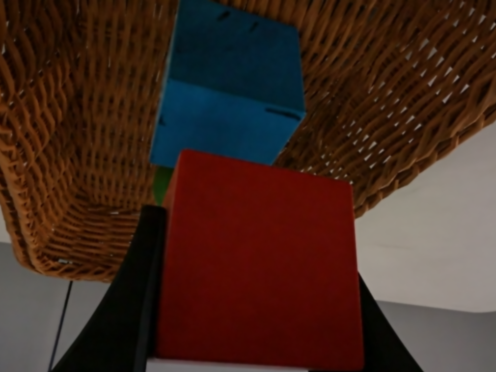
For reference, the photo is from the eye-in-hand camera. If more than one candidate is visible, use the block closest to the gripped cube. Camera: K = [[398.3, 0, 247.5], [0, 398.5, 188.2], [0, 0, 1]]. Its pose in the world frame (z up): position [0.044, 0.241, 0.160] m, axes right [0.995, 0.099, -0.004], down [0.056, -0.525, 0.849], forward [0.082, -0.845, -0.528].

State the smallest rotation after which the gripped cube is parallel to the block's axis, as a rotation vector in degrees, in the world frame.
[-7, 2, 0]
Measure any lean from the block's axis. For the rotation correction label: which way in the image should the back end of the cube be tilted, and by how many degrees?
Right, 2°
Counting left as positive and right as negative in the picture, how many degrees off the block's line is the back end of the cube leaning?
2°
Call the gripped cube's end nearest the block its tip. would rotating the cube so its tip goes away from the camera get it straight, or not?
yes
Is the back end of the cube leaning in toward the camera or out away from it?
away
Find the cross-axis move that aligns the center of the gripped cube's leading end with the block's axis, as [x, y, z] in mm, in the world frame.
[-8.3, -13.4, 0.0]
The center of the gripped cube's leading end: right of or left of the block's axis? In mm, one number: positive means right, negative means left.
9
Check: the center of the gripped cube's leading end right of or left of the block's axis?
Right
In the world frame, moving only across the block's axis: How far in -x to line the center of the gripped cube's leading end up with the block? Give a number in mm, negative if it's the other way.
8
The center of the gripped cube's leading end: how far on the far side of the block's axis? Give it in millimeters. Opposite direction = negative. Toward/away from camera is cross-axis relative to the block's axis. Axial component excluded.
-13
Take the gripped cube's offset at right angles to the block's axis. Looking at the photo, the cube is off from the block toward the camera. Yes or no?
Yes
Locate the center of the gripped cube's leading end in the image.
(244, 198)
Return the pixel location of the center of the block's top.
(220, 142)
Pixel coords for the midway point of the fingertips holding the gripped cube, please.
(238, 250)
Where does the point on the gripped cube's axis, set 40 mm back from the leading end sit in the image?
(237, 329)
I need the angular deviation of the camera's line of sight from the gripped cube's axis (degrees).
66°
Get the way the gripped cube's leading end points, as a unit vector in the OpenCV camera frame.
[0.05, -0.90, 0.42]
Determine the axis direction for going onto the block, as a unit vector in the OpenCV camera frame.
[0.00, -0.85, 0.53]
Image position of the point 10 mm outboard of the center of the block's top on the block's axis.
(219, 162)
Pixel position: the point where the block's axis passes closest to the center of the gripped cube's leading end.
(217, 216)
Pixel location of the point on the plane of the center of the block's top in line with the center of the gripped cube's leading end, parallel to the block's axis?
(245, 120)
